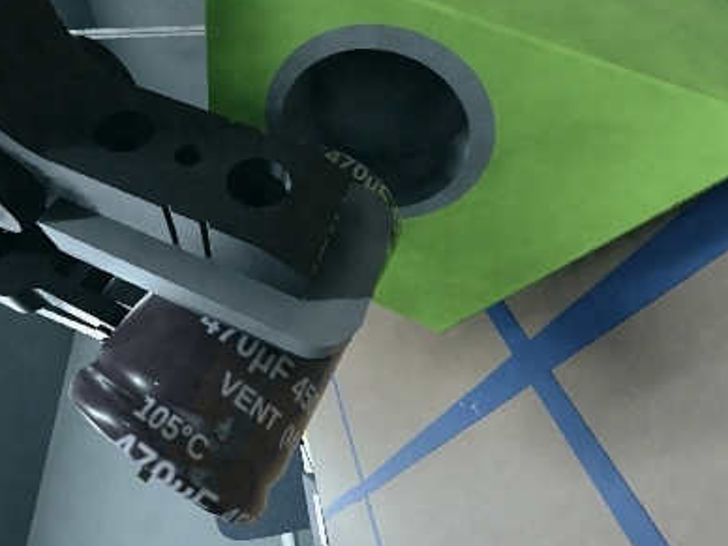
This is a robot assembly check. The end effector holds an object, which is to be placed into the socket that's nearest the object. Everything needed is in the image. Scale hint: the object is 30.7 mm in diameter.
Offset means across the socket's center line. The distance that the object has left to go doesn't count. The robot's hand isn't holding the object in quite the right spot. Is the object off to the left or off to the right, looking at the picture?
It's off to the left.
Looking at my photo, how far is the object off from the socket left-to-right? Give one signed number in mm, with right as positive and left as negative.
-2 mm
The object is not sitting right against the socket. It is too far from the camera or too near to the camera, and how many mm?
Too far from the camera, by 8 mm.
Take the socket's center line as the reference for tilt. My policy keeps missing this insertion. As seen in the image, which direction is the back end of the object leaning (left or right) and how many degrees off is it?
Left, 6.7 degrees
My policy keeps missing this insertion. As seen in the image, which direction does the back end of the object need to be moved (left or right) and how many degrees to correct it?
Right, 6.7 degrees
